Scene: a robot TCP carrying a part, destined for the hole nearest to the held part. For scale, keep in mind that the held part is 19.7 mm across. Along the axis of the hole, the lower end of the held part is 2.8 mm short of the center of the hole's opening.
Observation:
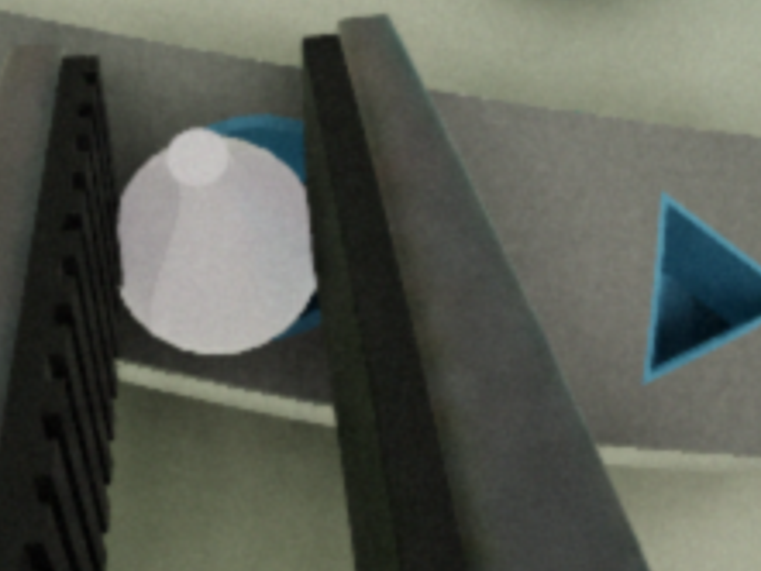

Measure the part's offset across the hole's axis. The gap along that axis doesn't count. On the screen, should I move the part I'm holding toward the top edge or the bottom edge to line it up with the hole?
top
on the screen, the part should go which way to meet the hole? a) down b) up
b
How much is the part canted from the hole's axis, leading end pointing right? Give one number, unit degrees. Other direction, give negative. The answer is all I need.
1
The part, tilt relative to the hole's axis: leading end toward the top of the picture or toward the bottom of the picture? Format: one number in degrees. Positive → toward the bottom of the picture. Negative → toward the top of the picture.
4
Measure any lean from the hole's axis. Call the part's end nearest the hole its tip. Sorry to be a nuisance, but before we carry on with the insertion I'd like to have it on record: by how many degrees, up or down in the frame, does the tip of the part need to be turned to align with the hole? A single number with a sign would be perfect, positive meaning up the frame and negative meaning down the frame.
+4°
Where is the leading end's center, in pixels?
(218, 258)
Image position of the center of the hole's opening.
(258, 224)
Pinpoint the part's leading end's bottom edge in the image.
(221, 356)
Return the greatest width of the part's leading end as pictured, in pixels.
206 px
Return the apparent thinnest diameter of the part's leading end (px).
190 px
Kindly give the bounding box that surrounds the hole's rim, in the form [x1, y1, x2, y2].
[153, 127, 363, 327]
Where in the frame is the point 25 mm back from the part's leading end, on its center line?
(199, 161)
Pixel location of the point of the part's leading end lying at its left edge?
(116, 262)
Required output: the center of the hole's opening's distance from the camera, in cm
10.6 cm
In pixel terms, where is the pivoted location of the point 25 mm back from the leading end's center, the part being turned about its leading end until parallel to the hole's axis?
(206, 184)
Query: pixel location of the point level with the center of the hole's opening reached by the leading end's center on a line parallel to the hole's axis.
(219, 264)
